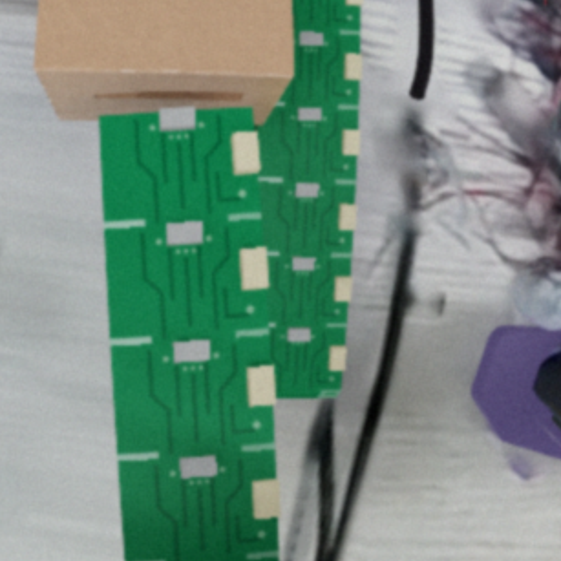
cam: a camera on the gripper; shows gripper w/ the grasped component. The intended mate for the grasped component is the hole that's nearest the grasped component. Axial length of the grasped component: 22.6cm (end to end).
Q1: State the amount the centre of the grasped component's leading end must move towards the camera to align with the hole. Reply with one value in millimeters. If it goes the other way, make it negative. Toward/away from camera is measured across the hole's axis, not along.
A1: -18.9
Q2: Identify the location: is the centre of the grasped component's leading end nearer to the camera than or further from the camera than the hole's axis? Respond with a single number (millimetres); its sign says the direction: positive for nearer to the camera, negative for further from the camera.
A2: 18.9
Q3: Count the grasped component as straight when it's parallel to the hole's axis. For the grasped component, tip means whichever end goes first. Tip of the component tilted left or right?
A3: Left
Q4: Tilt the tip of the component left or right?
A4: Right
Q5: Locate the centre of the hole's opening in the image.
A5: (167, 94)
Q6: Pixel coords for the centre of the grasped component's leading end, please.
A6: (175, 109)
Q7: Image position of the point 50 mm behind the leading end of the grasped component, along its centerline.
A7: (192, 365)
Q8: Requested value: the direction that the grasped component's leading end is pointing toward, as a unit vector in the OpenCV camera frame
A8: [-0.06, -0.99, 0.12]
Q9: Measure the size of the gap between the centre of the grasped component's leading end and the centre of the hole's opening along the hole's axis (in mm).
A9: 8.6 mm
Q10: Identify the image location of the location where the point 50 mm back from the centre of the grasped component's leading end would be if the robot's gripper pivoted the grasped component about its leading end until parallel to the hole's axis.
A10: (170, 365)
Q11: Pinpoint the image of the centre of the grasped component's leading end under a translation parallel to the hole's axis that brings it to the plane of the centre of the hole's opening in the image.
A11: (176, 68)
